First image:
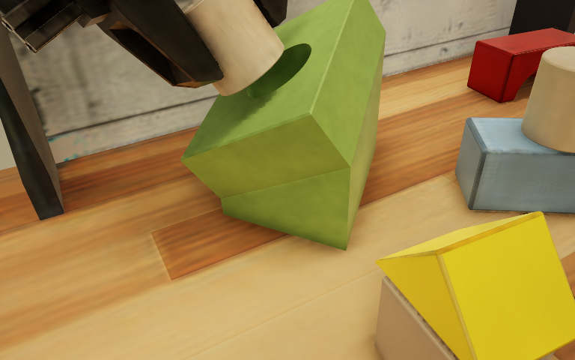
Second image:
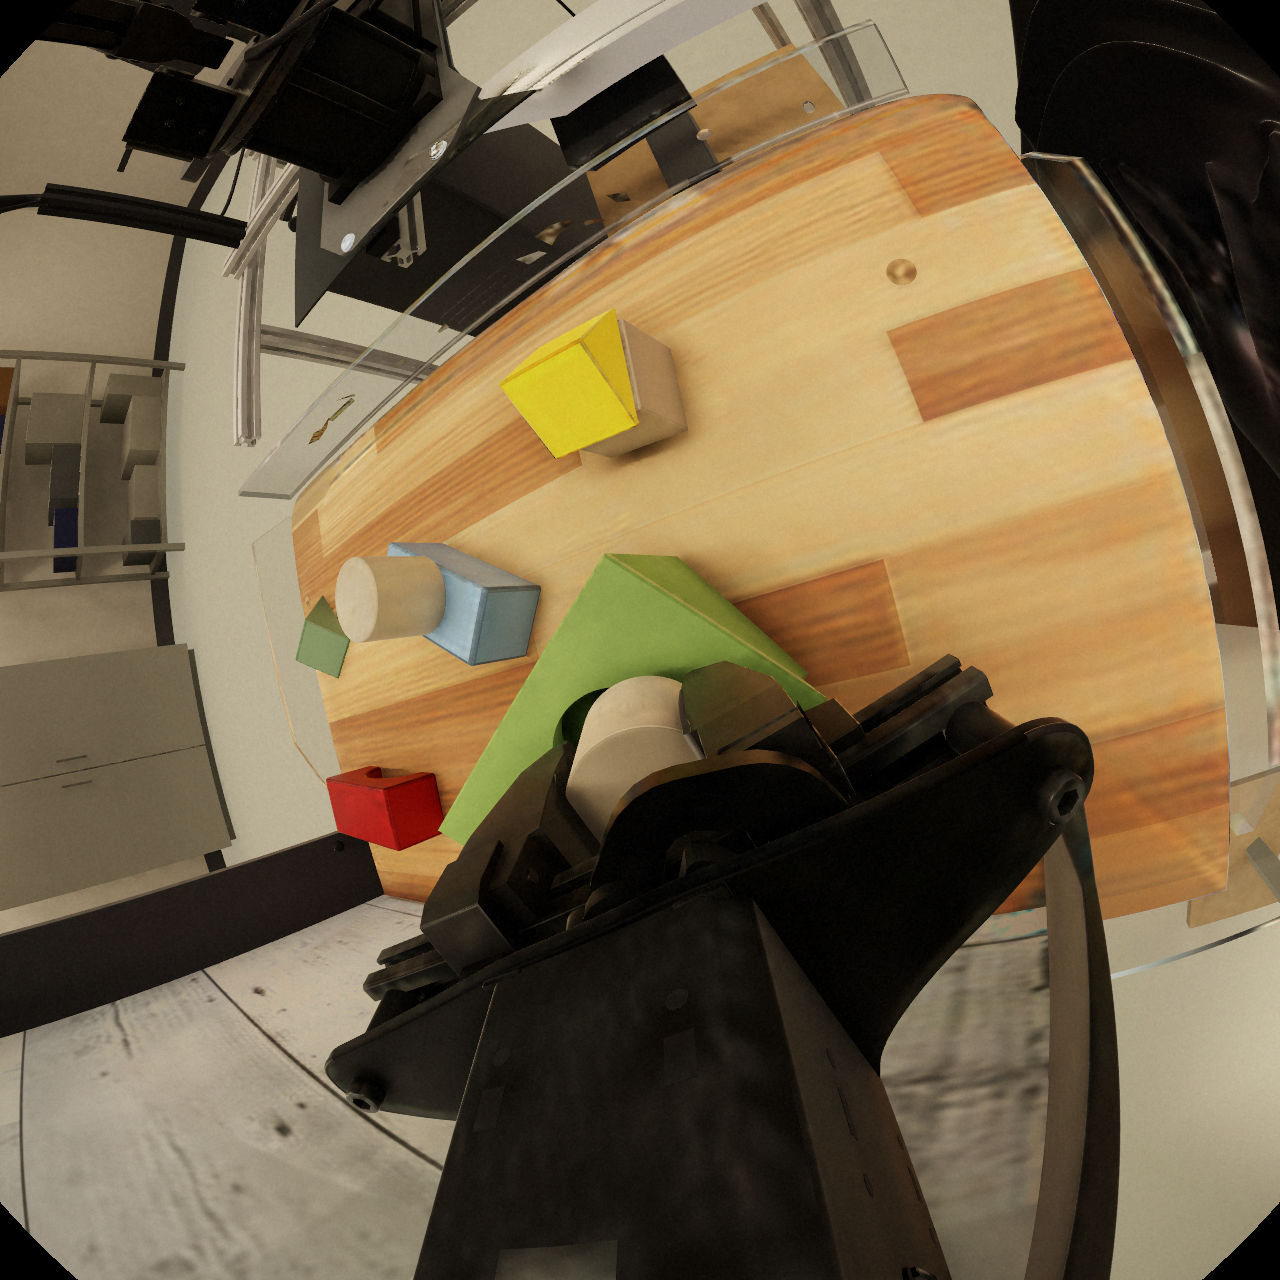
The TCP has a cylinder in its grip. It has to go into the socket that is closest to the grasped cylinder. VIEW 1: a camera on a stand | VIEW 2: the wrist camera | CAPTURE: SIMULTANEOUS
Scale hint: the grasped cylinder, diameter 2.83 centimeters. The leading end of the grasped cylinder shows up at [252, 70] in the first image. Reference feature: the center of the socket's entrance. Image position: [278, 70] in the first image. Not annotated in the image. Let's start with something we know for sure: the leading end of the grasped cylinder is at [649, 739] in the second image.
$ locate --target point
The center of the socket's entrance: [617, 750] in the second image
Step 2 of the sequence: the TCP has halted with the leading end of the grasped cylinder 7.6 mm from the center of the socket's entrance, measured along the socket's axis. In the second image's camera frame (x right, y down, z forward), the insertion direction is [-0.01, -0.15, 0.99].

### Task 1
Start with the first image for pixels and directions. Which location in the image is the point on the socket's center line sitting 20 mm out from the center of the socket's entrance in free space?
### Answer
[245, 26]

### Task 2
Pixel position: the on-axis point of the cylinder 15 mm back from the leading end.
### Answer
[225, 35]

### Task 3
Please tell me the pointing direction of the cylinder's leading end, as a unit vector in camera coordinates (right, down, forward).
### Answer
[0.56, 0.68, 0.47]

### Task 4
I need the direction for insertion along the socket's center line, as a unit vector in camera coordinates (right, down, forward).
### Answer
[0.57, 0.63, 0.53]

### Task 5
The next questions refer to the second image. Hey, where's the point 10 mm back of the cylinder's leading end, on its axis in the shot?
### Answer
[649, 758]

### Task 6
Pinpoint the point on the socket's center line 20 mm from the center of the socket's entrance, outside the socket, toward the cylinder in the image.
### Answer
[614, 783]

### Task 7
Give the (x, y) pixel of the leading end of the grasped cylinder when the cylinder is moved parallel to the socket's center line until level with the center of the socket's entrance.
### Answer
[648, 728]

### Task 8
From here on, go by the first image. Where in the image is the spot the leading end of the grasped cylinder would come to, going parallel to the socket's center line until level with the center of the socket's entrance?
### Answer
[264, 86]

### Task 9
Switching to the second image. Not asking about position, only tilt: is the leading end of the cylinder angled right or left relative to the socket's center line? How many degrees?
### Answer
Right, 1°

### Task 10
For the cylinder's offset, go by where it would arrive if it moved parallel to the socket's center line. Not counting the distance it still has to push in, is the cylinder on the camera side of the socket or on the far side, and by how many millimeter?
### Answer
On the camera side, 5.1 mm.

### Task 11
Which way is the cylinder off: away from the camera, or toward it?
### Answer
toward

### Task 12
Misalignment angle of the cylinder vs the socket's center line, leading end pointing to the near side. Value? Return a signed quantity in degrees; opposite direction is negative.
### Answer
4

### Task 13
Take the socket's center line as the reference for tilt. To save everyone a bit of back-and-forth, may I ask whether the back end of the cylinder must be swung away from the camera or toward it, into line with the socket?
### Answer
Toward

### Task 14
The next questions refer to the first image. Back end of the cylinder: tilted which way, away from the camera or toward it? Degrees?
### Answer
Away from the camera, 4°

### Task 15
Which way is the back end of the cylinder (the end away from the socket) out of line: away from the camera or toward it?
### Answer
Away from the camera
